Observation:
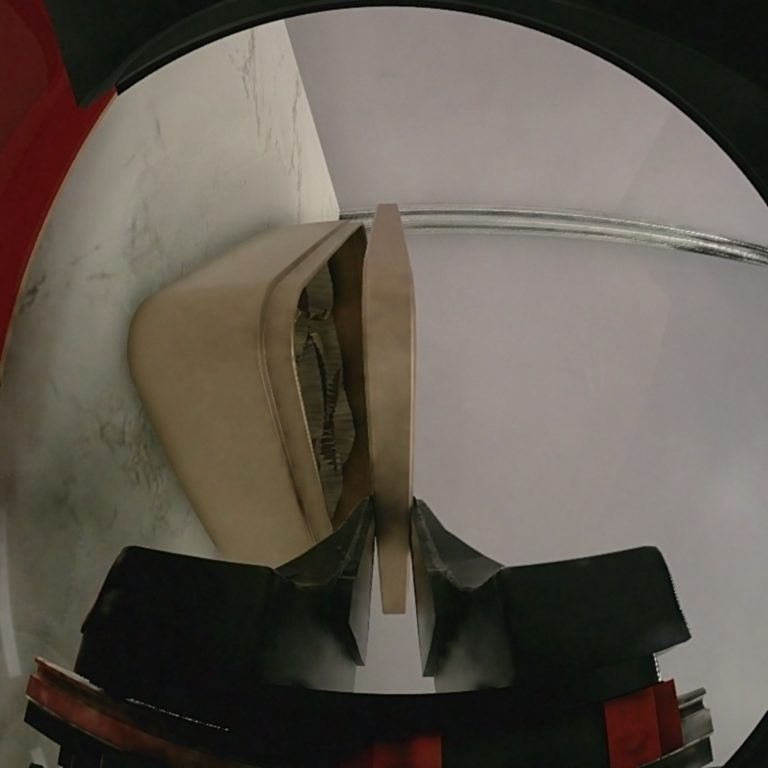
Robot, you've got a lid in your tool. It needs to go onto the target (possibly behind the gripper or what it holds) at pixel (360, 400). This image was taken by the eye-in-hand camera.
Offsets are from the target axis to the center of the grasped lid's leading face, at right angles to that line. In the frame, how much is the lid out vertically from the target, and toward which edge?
4 mm, toward the top edge
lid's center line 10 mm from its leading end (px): (398, 392)
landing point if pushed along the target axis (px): (357, 393)
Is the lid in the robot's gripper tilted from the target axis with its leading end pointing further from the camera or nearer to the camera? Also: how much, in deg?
nearer, 4.2°
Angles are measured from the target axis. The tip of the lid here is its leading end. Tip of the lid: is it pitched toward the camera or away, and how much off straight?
Toward, 4.2°
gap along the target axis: 12 mm
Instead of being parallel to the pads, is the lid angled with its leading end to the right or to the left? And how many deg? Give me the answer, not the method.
left, 89.1°
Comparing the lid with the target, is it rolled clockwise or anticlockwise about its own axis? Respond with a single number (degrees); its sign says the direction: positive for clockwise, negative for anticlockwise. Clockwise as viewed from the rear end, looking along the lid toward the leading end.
-1.1
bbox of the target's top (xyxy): [281, 216, 382, 622]
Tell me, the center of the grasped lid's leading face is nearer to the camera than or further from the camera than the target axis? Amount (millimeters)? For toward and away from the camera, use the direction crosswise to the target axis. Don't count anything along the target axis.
Hard to tell from this view: probably between 15 mm nearer and 1 mm further. A closer look or another angle would help.
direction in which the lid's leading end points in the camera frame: [-1.00, 0.02, 0.02]
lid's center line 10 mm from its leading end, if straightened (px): (398, 393)
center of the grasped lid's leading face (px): (379, 393)
